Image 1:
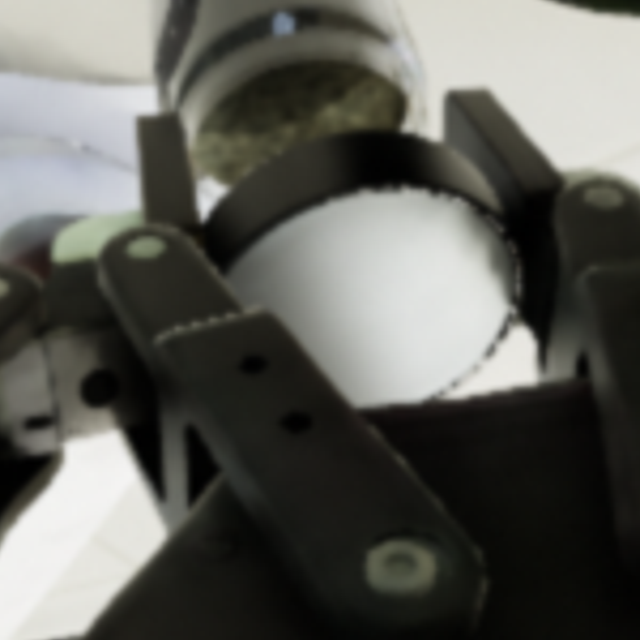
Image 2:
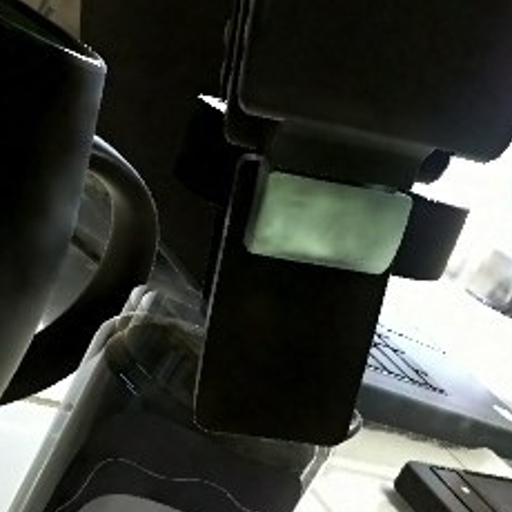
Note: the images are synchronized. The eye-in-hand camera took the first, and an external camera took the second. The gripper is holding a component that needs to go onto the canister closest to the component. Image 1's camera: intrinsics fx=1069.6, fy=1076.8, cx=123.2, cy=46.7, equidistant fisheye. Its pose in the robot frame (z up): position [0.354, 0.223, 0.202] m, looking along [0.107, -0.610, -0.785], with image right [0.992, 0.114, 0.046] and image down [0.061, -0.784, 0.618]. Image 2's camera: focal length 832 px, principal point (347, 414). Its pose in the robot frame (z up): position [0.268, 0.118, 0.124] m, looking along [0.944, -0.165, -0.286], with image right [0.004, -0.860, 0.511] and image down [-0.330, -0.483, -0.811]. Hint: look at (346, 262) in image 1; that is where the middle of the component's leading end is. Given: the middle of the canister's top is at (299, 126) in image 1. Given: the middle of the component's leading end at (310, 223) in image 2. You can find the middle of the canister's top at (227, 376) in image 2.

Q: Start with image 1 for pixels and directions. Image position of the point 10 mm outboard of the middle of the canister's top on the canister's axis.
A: (310, 171)
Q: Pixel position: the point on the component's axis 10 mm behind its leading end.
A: (362, 311)
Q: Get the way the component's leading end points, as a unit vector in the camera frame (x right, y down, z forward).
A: [-0.04, -0.48, 0.87]
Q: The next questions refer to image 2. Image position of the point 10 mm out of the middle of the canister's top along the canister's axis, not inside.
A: (256, 325)
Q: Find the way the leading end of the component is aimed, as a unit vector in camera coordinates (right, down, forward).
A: [-0.37, 0.87, 0.33]
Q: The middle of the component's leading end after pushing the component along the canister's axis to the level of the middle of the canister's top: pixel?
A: (226, 371)
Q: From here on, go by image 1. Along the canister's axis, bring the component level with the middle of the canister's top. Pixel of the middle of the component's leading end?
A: (311, 125)
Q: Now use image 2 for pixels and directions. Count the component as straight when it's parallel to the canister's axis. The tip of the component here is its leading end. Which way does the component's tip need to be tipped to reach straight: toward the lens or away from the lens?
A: Toward the lens, by 2°.
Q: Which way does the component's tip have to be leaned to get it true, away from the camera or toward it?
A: Toward
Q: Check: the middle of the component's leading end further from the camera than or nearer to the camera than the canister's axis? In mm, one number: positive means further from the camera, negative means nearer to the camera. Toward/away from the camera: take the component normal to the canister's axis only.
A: 1.9
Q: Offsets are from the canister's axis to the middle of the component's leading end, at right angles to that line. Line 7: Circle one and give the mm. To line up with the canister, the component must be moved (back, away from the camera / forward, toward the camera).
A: Forward, toward the camera, 1.9 mm
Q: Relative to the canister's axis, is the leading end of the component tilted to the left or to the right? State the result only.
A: right
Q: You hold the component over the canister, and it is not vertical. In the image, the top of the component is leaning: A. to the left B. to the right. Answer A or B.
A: A
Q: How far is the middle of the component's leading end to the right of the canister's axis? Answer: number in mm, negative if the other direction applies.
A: -0.5
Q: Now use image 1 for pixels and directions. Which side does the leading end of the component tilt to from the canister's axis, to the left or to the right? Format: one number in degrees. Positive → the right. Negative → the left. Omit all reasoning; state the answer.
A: -2
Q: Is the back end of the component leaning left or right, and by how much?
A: Right, 2°
